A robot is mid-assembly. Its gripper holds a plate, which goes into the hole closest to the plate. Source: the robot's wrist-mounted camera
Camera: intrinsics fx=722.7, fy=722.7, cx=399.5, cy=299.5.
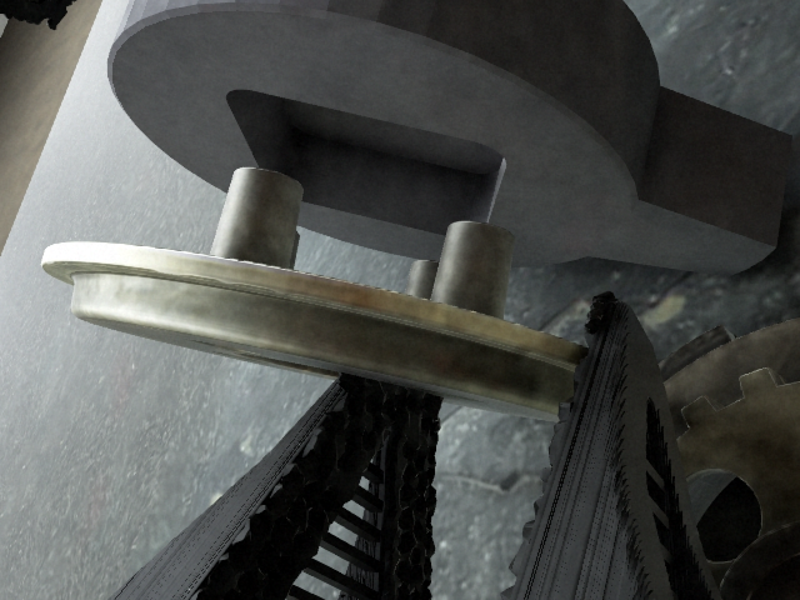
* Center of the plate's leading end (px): [366, 229]
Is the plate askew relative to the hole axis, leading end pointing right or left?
Left
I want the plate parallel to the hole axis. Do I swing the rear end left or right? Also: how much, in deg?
Left, 3°
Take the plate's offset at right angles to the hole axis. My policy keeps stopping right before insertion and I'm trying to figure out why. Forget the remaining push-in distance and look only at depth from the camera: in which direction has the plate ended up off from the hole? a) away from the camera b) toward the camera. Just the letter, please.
b
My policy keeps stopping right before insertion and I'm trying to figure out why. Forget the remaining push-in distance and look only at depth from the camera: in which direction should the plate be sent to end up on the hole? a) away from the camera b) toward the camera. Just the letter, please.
a
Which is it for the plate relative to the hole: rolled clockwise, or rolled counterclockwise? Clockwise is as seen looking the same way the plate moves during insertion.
Clockwise
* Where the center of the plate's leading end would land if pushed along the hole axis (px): [382, 169]
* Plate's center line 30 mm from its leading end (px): [334, 374]
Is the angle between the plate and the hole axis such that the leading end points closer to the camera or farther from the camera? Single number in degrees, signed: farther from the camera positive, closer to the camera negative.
-4
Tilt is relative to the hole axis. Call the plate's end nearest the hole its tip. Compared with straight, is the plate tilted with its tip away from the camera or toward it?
It's tilted with its tip toward the camera.
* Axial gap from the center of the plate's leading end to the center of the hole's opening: 13.4 mm
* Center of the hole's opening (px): [370, 176]
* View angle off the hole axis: 69°
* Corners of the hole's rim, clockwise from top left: [217, 82], [511, 150], [481, 244], [272, 194]
